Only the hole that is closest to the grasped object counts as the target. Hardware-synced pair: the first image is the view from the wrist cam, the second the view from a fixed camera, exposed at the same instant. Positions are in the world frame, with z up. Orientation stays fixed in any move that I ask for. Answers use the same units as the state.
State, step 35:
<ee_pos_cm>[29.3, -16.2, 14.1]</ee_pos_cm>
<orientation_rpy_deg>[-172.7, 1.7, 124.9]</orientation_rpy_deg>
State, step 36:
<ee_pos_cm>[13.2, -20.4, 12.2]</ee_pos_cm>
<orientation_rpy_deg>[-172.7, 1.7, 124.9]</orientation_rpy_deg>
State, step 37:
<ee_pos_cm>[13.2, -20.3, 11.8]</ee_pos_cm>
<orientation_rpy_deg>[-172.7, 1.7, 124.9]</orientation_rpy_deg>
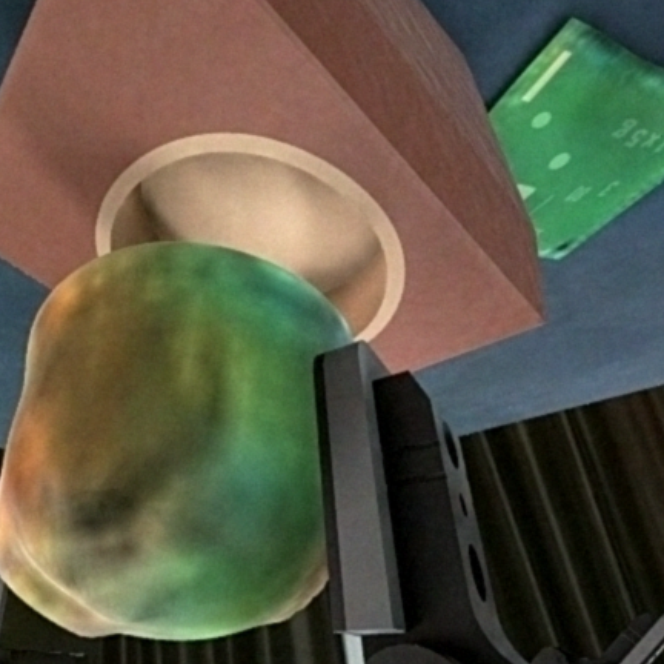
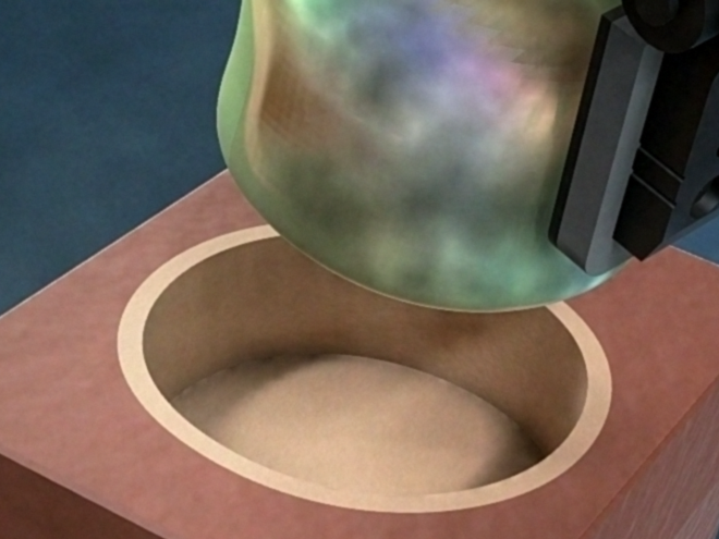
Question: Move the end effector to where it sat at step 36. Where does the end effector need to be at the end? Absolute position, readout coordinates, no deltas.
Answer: [13.2, -20.4, 12.2]
